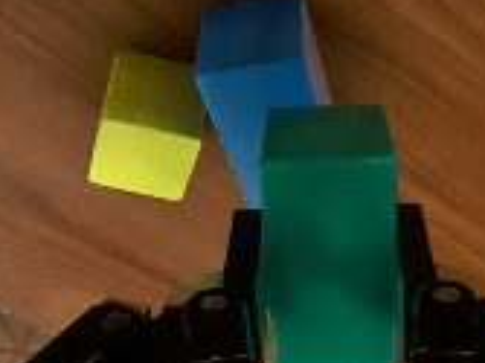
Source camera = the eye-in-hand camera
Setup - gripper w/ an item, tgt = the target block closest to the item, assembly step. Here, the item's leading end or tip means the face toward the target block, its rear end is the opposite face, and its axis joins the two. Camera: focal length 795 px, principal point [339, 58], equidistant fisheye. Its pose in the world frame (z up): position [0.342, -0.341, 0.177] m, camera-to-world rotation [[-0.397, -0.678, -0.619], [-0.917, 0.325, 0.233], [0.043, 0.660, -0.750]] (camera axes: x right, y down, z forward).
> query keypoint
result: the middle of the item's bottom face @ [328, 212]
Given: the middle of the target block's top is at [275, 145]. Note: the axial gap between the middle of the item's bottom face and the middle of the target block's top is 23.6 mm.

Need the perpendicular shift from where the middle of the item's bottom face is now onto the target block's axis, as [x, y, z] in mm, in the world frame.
[5.5, 12.7, 0.0]
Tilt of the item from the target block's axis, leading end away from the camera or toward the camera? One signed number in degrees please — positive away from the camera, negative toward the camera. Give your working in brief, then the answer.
If it were straight, the item would be seen about 52° from end-on
It's seen about 30° from end-on
Its rear end leans 52 - 30 = 22° toward the camera, so its leading end points away from the camera
Answer: +22
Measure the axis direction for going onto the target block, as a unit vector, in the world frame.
[0.00, 0.00, -1.00]
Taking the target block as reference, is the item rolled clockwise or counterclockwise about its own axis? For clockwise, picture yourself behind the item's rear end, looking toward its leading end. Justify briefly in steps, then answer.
Across its leading end, its midline runs from [271, 214] to [385, 209]
Matched to the target block, that would run from [273, 222] to [384, 201]
So it's rolled about 10° clockwise
Answer: clockwise
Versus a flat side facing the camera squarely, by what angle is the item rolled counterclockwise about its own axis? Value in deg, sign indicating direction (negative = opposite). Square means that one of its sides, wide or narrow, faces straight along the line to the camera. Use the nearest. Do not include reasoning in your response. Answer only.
0
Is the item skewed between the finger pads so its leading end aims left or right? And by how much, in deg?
0°
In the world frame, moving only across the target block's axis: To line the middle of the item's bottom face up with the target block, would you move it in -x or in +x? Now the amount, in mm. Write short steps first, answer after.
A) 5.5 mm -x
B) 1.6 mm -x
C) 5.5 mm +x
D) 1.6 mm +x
Move right ≈ -13.9 mm, along [-0.42, -0.91, 0.00]
Move away from the camera ≈ 0.4 mm, along [-0.91, 0.42, 0.00]
x: -13.9 × -0.42 + 0.4 × -0.91 = 5.5 mm
Answer: C
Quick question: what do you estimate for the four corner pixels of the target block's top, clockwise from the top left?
[191, 75], [303, 56], [346, 204], [252, 217]
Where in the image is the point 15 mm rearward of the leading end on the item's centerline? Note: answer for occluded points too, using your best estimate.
[329, 243]
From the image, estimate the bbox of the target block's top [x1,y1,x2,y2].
[191, 56, 346, 217]
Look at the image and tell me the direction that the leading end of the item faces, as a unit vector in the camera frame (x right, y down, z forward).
[-0.03, -0.32, 0.95]
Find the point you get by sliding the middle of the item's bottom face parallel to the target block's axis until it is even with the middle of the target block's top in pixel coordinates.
[325, 144]
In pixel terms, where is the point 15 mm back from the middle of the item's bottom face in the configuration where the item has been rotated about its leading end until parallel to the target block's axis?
[330, 260]
